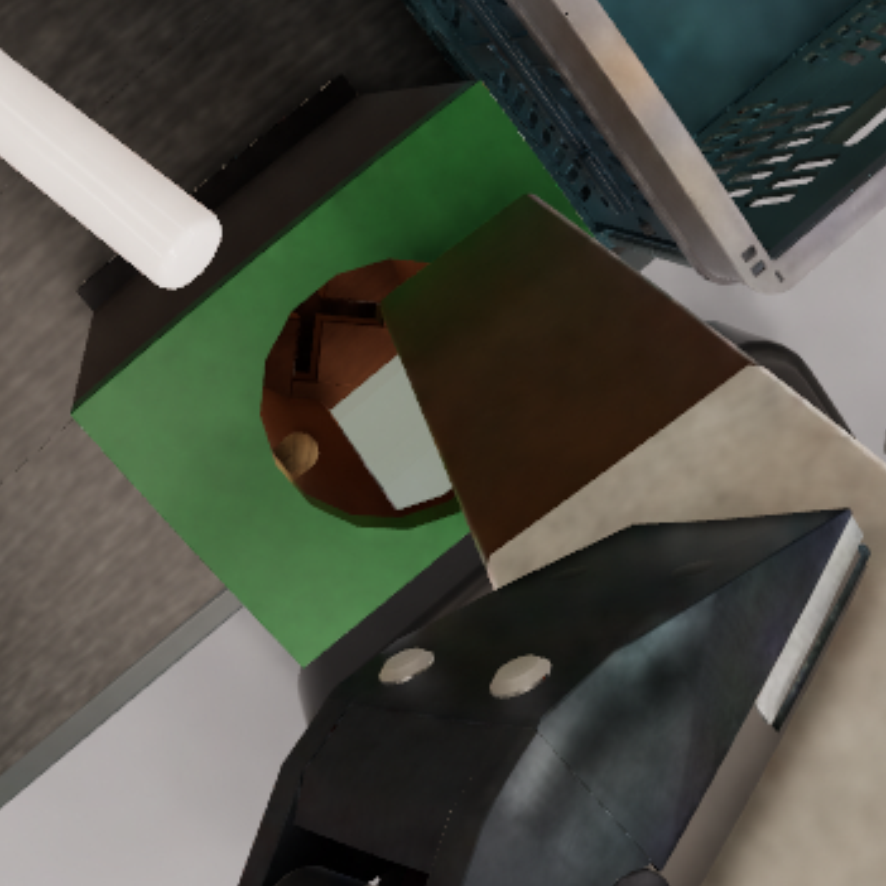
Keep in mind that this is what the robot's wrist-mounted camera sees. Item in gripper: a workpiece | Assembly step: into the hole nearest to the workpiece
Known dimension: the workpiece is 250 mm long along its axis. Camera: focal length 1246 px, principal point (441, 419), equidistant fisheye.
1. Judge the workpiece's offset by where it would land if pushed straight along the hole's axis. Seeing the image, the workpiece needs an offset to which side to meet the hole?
The left
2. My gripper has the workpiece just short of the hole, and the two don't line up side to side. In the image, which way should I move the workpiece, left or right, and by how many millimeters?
Left, 22.2 mm
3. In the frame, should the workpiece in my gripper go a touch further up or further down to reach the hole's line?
down
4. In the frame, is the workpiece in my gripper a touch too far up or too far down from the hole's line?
up
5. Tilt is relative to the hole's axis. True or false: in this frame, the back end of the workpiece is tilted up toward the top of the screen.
False
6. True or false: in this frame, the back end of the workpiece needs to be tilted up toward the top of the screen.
True
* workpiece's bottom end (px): (502, 313)
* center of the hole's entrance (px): (398, 398)
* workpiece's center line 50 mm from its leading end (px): (552, 378)
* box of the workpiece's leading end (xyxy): [386, 196, 612, 424]
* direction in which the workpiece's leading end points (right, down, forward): [-0.15, -0.33, 0.93]
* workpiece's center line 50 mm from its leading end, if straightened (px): (575, 351)
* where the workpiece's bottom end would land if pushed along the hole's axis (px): (488, 305)
